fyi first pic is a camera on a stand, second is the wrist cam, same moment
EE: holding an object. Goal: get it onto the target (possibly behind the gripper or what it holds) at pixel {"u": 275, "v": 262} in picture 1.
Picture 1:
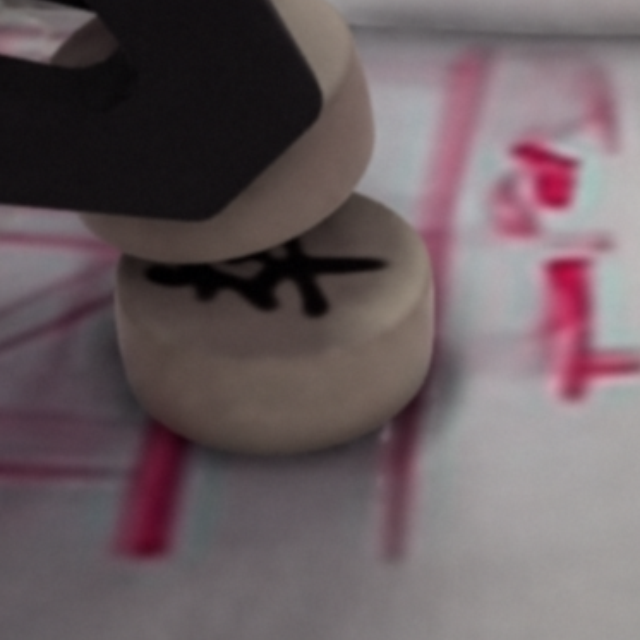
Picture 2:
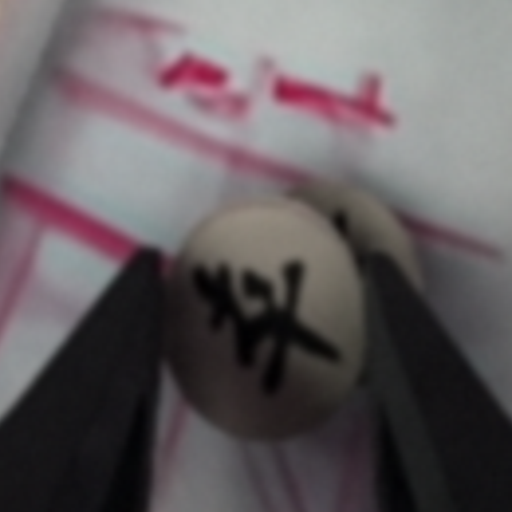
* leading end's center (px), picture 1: [225, 161]
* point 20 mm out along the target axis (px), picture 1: [262, 58]
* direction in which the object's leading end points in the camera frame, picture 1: [0.07, 0.69, 0.72]
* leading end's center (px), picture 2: [264, 298]
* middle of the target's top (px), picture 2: [328, 280]
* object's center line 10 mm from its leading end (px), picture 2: [263, 319]
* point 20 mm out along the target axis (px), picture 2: [327, 281]
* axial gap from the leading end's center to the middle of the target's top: 4.9 mm
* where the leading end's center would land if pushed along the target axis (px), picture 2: [266, 297]
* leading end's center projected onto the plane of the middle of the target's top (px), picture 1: [229, 208]
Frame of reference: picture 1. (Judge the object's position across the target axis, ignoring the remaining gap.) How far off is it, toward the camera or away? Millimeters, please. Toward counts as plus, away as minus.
-8.4 mm
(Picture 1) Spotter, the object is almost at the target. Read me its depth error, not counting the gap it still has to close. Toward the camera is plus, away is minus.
-8.4 mm
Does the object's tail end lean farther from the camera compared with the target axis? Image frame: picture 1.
no
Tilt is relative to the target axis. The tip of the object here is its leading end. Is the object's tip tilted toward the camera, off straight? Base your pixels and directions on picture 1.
No.
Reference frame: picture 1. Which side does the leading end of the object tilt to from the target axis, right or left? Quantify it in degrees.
right, 11°
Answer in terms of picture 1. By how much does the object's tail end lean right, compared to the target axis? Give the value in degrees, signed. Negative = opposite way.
-11
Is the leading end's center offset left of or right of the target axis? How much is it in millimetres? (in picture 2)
left, 8.8 mm
